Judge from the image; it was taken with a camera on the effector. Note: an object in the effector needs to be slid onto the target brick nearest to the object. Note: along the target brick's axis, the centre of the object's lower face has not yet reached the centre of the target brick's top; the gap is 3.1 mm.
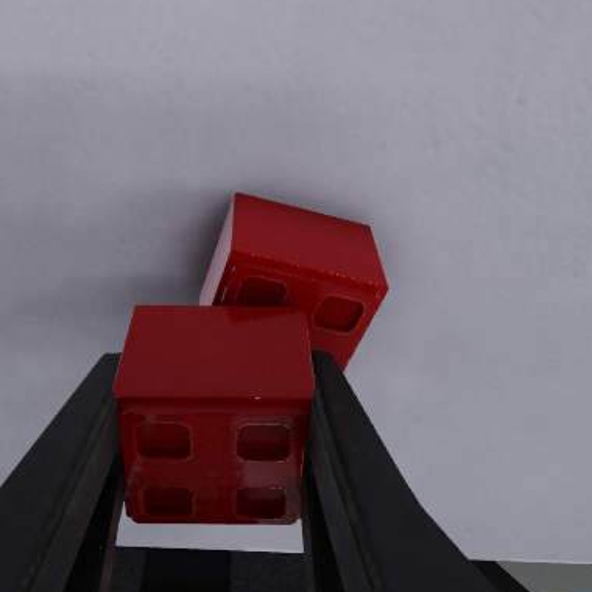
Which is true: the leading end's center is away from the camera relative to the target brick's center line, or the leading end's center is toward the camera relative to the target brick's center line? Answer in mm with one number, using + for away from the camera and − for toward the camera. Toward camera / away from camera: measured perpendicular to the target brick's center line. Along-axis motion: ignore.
5.4
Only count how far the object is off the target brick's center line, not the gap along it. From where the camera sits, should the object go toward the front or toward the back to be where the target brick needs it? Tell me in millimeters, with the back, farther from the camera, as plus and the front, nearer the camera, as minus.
-5.4 mm
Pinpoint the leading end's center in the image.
(219, 366)
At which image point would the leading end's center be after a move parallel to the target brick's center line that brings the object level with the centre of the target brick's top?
(220, 353)
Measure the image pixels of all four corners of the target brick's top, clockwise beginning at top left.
(235, 262), (384, 297), (330, 395), (197, 367)
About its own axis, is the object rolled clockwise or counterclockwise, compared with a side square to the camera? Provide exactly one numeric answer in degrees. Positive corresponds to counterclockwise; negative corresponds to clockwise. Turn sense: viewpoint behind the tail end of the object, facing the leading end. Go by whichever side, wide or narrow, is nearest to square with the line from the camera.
3
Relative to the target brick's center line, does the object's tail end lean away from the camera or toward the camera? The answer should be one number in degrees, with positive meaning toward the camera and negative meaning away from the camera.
1
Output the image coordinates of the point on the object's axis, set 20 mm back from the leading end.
(214, 468)
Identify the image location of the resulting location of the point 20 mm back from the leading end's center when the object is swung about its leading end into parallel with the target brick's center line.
(212, 469)
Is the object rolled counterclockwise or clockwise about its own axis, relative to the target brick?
counterclockwise
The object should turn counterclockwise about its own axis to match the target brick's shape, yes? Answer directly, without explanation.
no
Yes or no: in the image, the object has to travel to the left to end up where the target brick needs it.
No
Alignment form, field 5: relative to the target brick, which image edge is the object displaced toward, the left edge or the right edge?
Left edge
